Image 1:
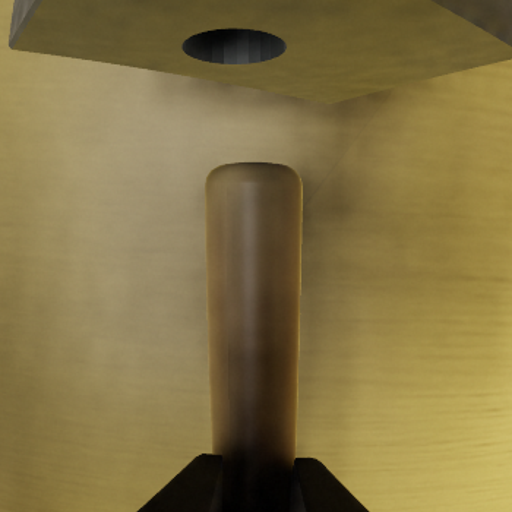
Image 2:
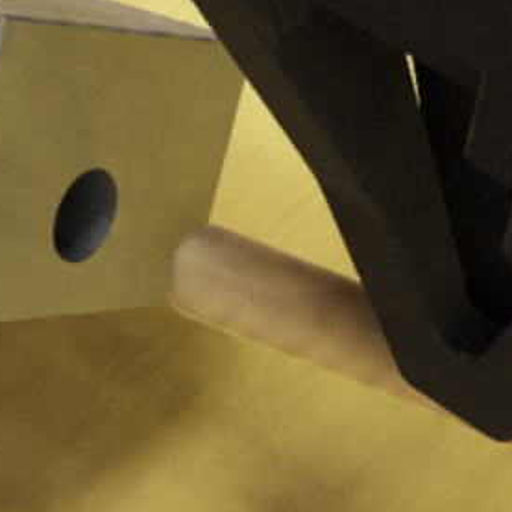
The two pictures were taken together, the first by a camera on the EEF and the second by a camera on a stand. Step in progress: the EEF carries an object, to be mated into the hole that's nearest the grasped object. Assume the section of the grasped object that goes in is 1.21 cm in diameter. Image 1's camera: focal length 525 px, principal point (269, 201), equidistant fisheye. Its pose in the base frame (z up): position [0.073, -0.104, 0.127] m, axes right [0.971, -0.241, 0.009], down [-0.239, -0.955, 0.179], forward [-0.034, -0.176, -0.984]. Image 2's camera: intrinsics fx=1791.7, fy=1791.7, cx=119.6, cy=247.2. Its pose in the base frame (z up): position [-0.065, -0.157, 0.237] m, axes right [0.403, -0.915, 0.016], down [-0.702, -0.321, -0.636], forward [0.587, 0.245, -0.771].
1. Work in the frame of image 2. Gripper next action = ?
Shift the object 1 mm up in the image and 5 mm towards the camera. Then slide it straight in.
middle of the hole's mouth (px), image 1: (234, 48)
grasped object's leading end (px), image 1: (253, 165)
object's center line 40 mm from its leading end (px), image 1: (253, 470)
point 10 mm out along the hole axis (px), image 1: (233, 127)
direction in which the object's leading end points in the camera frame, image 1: [0.00, -1.00, 0.06]
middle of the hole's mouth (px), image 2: (85, 216)
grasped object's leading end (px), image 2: (188, 264)
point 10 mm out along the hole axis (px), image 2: (147, 240)
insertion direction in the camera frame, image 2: [-0.78, -0.31, 0.55]
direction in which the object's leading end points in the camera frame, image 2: [-0.77, -0.32, 0.56]
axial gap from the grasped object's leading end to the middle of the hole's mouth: 14 mm
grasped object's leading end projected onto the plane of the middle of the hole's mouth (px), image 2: (102, 230)
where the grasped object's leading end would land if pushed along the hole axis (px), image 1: (253, 59)
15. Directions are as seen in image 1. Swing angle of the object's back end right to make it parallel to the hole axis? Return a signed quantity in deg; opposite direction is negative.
1
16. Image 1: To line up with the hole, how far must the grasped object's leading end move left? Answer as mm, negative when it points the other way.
2
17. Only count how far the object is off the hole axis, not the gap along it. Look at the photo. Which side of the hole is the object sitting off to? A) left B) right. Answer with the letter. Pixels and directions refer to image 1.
B
